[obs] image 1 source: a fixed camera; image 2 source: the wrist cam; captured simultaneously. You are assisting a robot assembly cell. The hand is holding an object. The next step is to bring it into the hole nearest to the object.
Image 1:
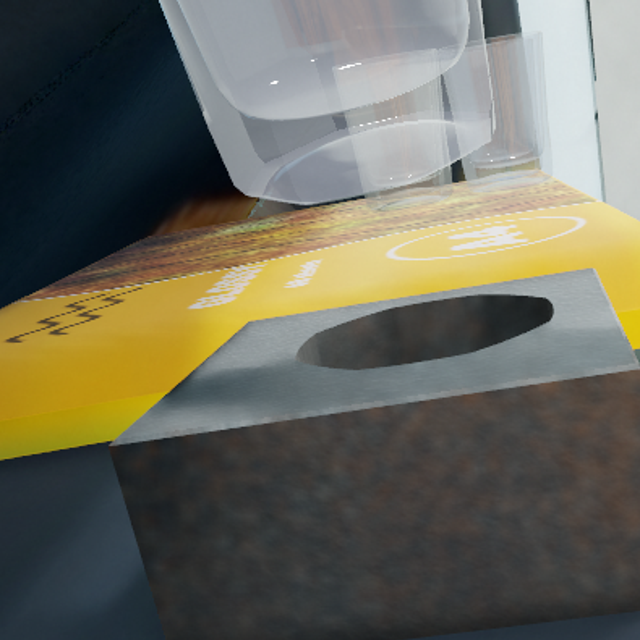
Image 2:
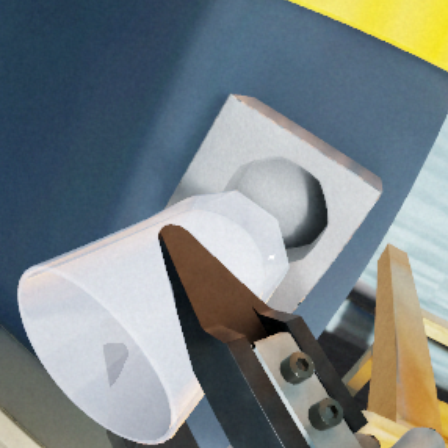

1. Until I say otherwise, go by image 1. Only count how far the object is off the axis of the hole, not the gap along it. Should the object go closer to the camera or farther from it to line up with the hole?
Farther
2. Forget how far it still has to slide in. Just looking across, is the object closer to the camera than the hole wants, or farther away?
closer
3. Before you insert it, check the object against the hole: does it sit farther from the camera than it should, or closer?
Closer
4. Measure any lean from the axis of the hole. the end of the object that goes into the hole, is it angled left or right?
right
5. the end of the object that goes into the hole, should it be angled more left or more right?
left
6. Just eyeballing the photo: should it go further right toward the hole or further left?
It should go further right.
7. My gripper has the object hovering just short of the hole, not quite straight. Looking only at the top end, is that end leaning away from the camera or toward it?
Toward the camera.
